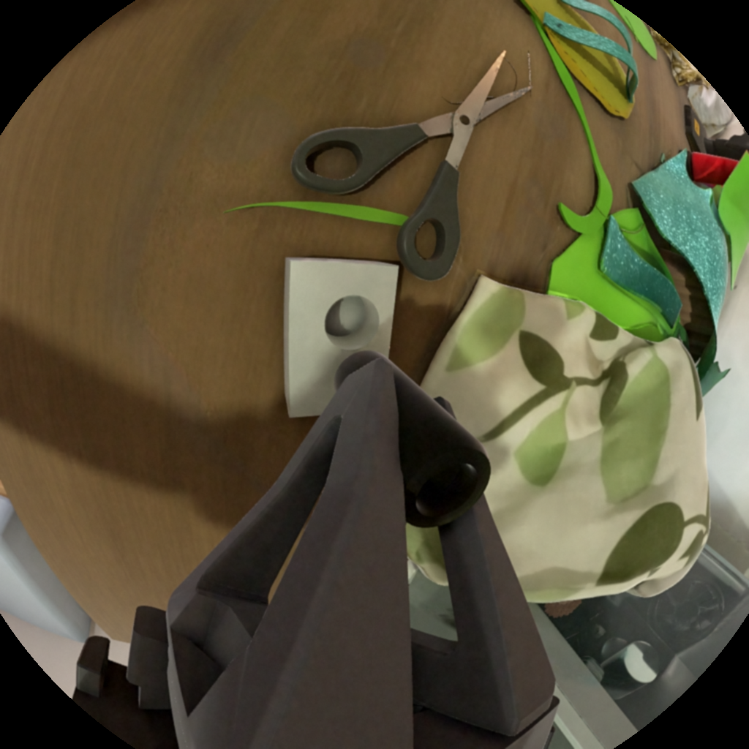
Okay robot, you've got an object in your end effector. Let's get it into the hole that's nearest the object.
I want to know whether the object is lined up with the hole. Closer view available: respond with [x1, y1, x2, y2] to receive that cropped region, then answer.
[180, 170, 560, 550]
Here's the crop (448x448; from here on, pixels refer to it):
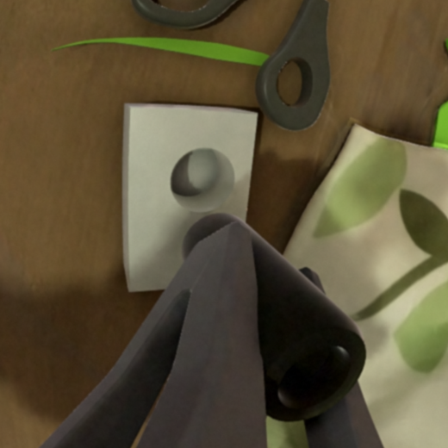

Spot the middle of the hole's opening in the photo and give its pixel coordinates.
(203, 180)

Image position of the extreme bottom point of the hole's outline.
(204, 212)

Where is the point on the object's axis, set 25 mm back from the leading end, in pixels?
(247, 288)

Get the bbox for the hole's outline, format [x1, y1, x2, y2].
[170, 147, 234, 212]

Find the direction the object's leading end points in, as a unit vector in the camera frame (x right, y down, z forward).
[-0.30, -0.34, 0.89]

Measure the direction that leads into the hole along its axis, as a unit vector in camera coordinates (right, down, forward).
[-0.33, -0.40, 0.86]

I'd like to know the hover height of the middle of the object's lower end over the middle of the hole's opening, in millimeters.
24

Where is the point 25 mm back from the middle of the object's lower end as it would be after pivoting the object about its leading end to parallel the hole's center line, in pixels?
(251, 294)

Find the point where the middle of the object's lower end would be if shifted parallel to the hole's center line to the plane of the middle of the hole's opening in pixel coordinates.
(194, 215)

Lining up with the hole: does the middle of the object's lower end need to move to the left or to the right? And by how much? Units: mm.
3 mm right

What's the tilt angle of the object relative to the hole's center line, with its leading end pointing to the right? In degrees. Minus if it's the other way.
2

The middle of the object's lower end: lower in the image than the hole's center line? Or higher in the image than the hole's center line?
Lower

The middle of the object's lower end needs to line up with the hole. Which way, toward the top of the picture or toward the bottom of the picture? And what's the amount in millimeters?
12 mm up

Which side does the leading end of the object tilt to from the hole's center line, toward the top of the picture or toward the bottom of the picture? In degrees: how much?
4° down

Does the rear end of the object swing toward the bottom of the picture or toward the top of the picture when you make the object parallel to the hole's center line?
Down
